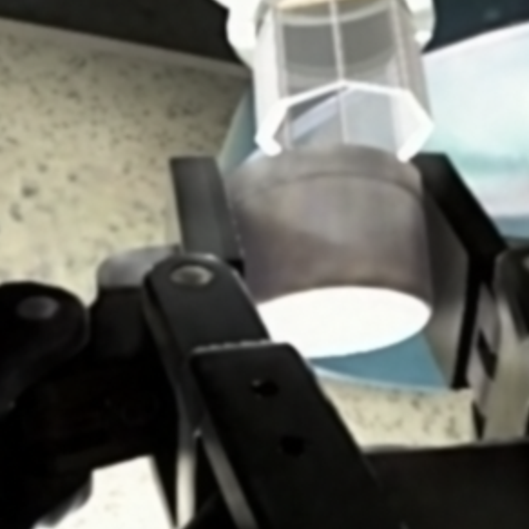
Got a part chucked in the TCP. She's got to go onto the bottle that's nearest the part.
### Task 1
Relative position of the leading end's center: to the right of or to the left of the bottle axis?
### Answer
left
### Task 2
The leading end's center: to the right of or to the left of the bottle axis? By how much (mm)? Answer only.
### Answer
left, 5.1 mm
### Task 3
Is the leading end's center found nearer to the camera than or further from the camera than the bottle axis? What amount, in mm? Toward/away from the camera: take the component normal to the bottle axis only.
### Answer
further, 5.4 mm
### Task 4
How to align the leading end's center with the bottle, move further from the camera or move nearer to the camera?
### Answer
nearer
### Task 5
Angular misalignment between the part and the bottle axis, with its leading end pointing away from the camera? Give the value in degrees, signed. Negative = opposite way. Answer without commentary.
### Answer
-7
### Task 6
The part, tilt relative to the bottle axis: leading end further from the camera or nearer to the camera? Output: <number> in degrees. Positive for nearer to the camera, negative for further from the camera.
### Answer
+7
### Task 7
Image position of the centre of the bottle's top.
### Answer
[345, 133]
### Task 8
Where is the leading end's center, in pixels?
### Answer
[317, 188]
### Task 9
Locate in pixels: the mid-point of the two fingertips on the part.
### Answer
[305, 209]
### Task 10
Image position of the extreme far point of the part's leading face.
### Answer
[321, 227]
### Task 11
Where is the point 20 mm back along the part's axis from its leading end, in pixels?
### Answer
[328, 313]
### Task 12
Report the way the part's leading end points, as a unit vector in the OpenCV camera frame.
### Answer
[-0.02, -0.92, 0.38]
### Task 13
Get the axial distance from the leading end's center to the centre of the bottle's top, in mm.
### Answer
6.1 mm
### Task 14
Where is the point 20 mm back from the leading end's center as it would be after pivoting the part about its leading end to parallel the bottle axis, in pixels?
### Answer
[326, 308]
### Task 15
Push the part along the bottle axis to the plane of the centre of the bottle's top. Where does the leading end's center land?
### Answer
[314, 155]
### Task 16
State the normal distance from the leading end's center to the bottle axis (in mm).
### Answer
7.4 mm
